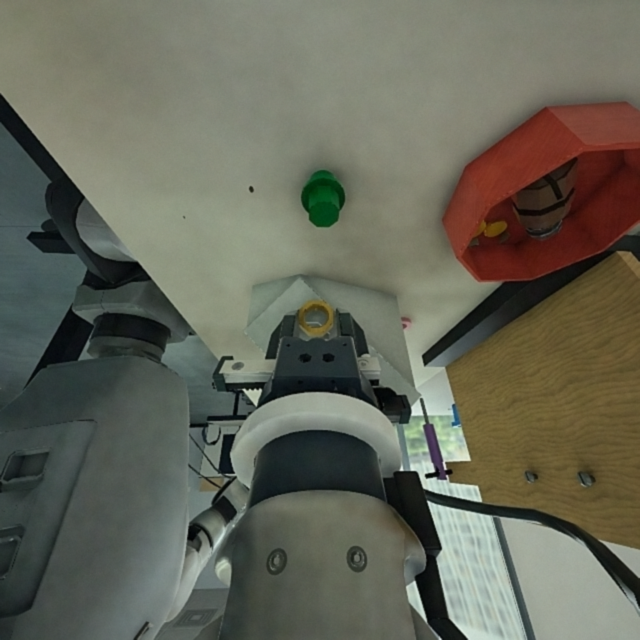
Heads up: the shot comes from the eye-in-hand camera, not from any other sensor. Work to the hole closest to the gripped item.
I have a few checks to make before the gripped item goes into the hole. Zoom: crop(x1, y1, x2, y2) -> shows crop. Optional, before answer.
crop(250, 270, 370, 390)
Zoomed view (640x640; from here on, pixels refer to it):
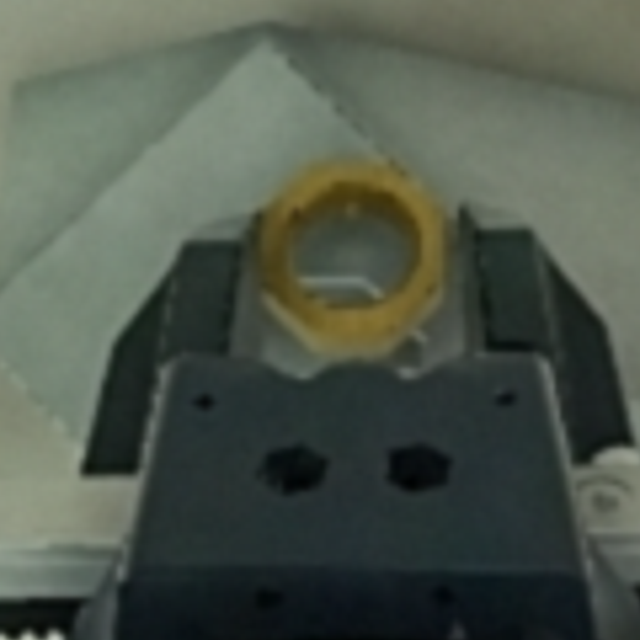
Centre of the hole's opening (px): (319, 383)
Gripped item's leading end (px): (352, 270)
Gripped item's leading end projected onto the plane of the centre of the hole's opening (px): (352, 275)
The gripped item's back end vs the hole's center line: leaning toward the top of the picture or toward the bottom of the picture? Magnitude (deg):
14° up
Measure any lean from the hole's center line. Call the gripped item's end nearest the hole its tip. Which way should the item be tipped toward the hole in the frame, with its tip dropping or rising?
rising
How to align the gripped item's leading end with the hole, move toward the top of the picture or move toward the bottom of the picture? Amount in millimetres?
16.9 mm down
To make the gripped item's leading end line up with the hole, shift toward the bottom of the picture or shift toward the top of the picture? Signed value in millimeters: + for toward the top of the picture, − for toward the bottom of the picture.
-16.9
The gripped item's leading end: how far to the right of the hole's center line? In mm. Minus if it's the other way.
5.1
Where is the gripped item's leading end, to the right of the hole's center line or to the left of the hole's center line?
Right
